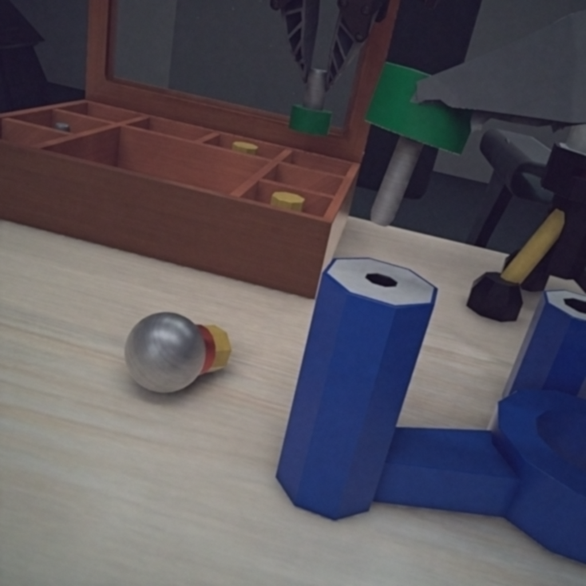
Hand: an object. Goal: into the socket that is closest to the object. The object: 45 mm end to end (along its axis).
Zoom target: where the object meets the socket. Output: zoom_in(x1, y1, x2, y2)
zoom_in(280, 100, 520, 340)
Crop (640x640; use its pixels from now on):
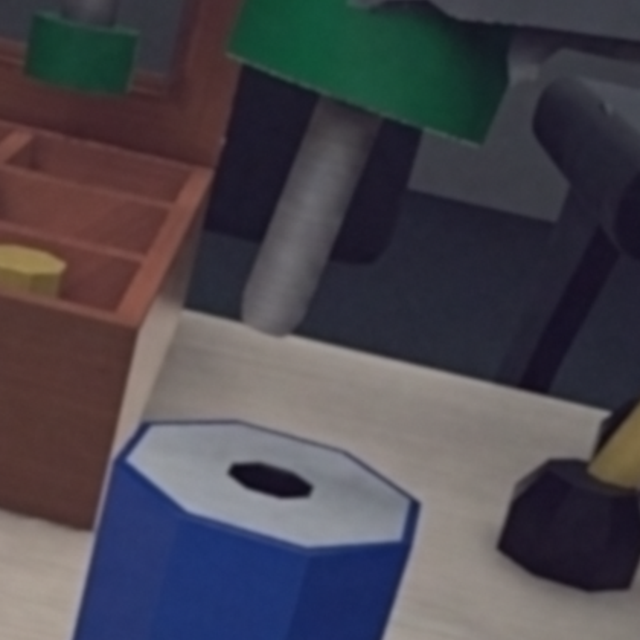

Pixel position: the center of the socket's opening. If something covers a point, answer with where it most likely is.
(270, 480)

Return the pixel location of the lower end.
(263, 329)

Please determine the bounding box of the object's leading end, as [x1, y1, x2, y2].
[238, 319, 289, 340]

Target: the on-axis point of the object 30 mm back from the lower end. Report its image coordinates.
(361, 82)

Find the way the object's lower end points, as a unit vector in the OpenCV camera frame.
[-0.32, 0.89, 0.32]

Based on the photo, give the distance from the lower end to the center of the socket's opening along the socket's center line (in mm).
16.6 mm

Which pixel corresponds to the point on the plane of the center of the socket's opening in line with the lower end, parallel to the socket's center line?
(230, 457)

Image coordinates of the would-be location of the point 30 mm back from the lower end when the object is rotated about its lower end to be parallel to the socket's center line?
(330, 75)

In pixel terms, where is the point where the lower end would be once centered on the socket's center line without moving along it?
(305, 350)

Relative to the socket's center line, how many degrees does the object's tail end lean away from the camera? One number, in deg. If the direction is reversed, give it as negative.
6

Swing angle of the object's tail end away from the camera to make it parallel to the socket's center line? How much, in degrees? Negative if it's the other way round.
-6

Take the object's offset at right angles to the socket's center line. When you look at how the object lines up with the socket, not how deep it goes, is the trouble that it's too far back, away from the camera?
Yes

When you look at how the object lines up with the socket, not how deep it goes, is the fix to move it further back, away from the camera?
No

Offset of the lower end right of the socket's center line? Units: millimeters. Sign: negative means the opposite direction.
-5.4

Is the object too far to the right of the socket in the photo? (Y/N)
N

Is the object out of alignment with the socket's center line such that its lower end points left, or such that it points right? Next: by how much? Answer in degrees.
left, 7 deg

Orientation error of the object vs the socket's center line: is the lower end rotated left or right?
left
